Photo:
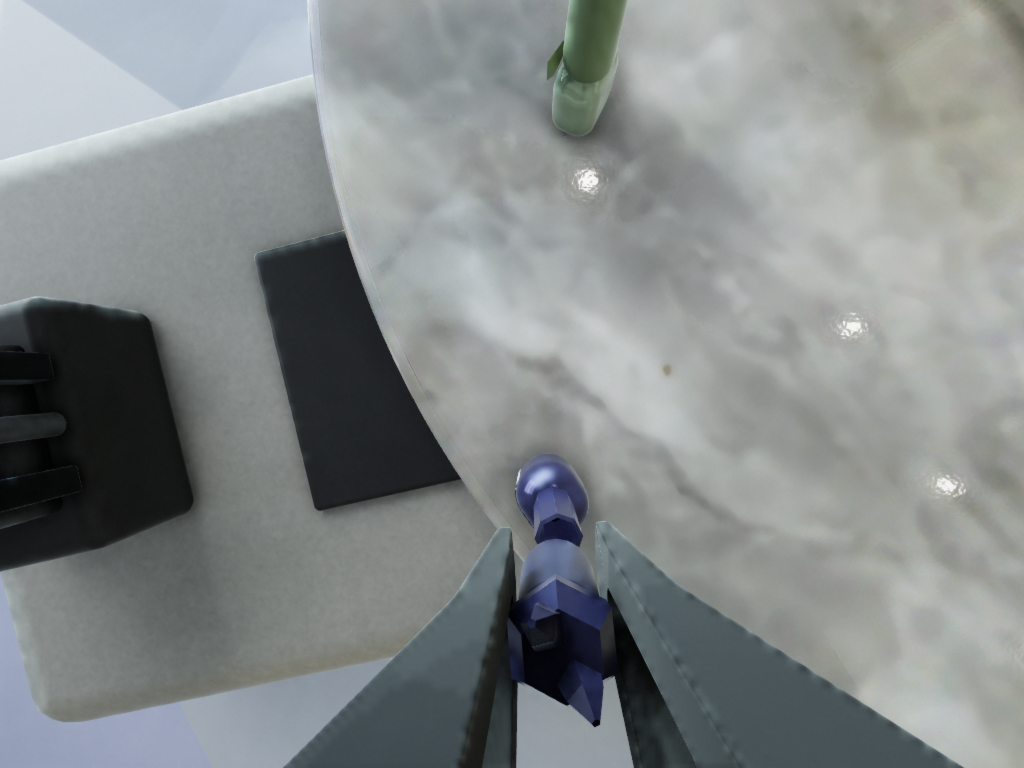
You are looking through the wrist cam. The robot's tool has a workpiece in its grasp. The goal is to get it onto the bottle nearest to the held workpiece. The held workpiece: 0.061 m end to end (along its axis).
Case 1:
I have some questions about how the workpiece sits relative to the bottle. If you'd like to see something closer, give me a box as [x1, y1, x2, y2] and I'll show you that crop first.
[400, 410, 730, 740]
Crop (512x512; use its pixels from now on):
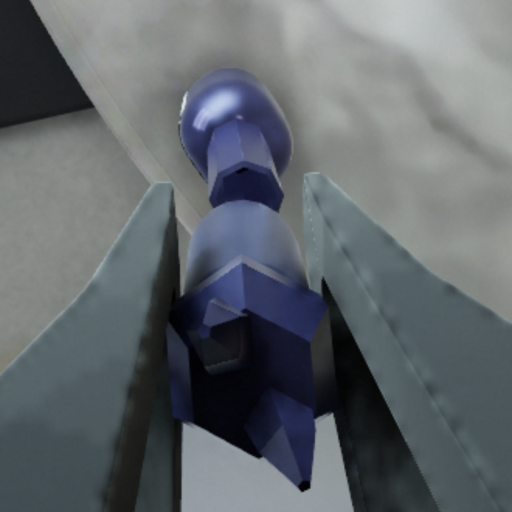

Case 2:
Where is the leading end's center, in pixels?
(243, 256)

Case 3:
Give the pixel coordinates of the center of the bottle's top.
(246, 197)

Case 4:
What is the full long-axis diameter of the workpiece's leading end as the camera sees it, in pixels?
116

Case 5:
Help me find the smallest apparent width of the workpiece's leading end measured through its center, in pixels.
109

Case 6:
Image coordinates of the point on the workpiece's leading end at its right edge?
(299, 250)

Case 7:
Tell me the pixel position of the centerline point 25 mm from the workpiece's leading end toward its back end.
(246, 298)

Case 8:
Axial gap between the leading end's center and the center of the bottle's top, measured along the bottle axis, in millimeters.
21 mm

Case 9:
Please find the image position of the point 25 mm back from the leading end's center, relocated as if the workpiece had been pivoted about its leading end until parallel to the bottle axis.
(251, 326)

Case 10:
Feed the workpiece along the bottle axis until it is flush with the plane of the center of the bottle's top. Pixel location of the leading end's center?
(239, 215)

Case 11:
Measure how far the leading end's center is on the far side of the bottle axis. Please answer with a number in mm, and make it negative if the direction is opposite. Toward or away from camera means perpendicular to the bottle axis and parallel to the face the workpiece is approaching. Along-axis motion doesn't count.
+4

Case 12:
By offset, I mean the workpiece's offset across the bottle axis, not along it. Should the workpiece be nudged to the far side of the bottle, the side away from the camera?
No

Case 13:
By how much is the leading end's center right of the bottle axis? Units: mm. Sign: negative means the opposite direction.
-2

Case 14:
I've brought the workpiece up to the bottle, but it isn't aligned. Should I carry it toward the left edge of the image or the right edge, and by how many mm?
The right edge, 2 mm

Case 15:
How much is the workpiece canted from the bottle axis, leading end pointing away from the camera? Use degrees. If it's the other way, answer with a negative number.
+9
